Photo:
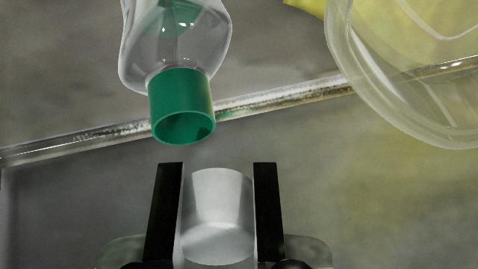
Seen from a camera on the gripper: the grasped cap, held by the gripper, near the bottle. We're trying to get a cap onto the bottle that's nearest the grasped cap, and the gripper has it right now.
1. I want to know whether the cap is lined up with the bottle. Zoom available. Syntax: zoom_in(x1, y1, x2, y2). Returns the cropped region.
zoom_in(90, 59, 300, 269)
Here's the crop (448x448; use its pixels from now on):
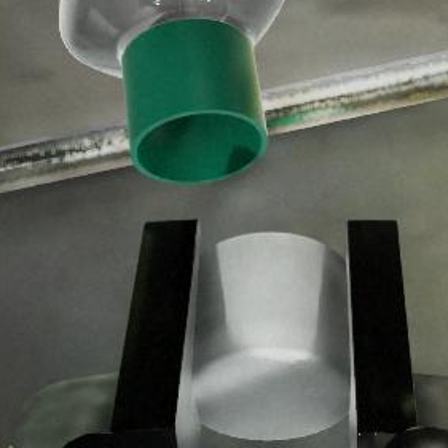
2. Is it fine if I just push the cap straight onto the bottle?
No. Tilt the cap's back end 7° right and 10° away from the camera, pivoting on its leading end. Shift the cap 7 mm left and 2 mm toward the camera. Then slide it straight on.
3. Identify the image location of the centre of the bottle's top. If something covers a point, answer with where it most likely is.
(199, 148)
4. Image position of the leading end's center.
(269, 281)
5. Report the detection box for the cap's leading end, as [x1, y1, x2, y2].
[186, 231, 351, 327]
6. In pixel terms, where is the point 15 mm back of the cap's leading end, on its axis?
(270, 375)
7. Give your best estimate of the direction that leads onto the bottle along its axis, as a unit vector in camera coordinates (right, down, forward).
[-0.16, -0.85, 0.51]
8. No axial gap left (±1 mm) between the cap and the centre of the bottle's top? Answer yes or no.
No
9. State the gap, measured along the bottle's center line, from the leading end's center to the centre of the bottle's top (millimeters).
22 mm
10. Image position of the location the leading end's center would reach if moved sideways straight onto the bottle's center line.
(217, 282)
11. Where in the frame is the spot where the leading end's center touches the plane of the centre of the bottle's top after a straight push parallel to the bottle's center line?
(248, 150)
